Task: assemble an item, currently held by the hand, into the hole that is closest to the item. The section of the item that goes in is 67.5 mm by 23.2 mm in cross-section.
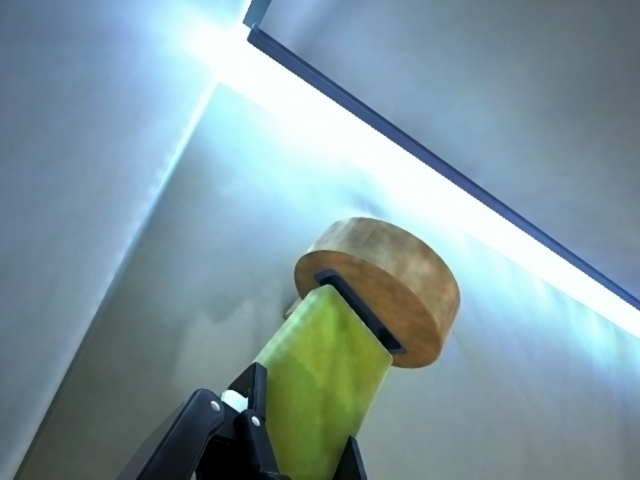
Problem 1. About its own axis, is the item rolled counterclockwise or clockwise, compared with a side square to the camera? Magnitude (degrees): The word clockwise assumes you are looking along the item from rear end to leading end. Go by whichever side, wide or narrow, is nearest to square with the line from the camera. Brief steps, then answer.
Across its leading end, its midline runs from (321, 285) to (383, 358)
Square to the camera, that would run from (312, 294) to (396, 352)
So it's rolled about 27° clockwise
Answer: Clockwise, 27°
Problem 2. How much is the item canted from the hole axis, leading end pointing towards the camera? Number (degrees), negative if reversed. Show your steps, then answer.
If it were straight, the item would be seen about 63° from end-on
It's seen about 57° from end-on
Its rear end leans 63 - 57 = 6° closer to the camera, so its leading end points farther from the camera
Answer: -6
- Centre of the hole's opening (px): (359, 314)
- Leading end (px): (353, 322)
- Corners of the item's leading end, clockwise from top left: (312, 289), (331, 281), (395, 357), (372, 359)
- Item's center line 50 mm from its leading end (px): (312, 387)
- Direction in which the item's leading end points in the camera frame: [0.52, -0.55, 0.65]
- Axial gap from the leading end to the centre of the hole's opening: 8.0 mm
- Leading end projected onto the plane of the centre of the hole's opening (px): (359, 313)
